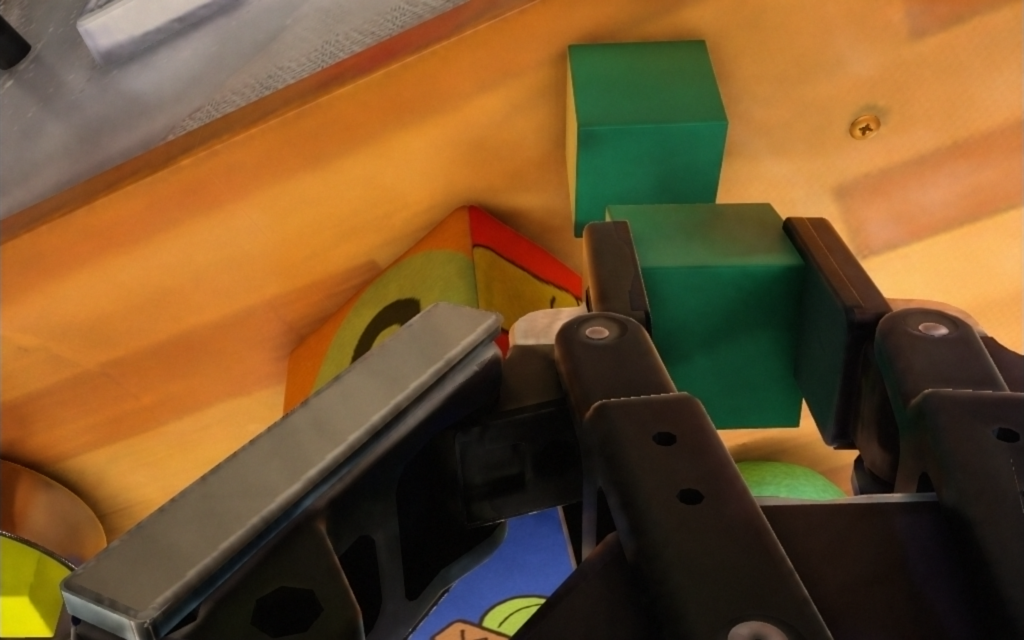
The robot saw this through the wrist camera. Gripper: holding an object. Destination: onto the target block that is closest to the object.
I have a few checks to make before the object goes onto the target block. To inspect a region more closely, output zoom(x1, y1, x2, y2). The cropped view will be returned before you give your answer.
zoom(450, 0, 1010, 560)
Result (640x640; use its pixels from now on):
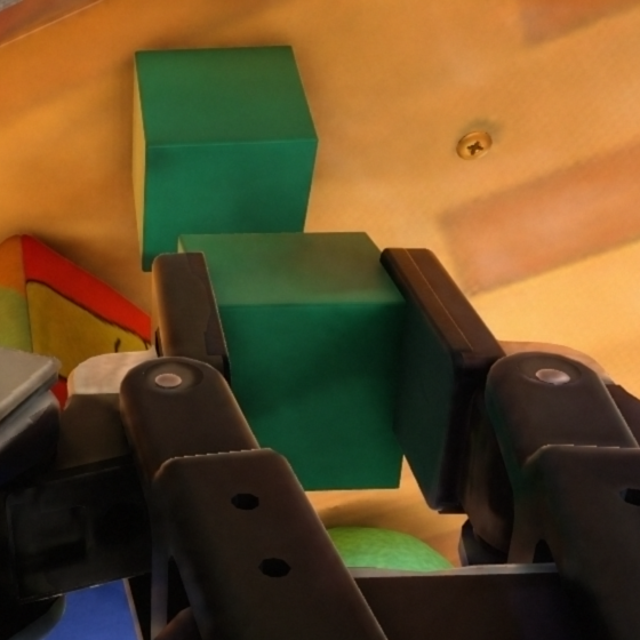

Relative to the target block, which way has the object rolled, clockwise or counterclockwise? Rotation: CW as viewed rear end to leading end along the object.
clockwise

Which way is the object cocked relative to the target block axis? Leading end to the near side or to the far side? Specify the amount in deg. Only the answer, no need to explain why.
21° to the far side

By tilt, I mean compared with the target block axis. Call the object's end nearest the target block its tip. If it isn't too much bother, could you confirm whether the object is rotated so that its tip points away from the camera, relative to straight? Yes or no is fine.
Yes

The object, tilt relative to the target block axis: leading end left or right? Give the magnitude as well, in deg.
5° left

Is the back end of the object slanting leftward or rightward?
It slants rightward.

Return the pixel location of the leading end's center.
[266, 319]

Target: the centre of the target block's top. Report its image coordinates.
[226, 210]

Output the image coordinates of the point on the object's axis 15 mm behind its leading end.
[285, 359]

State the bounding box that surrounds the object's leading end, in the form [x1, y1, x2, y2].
[172, 230, 366, 402]

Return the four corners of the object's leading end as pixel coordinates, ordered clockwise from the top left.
[177, 233], [366, 230], [349, 398], [172, 402]

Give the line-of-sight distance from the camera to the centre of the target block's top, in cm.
20.8 cm

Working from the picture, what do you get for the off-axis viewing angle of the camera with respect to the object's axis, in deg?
26

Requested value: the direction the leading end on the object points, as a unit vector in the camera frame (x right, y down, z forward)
[-0.03, -0.43, 0.90]

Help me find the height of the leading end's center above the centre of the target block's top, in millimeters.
28.3

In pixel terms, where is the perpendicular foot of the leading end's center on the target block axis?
[247, 324]

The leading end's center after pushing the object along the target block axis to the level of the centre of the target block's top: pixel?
[243, 205]

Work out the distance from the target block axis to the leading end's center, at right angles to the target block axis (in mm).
3.1
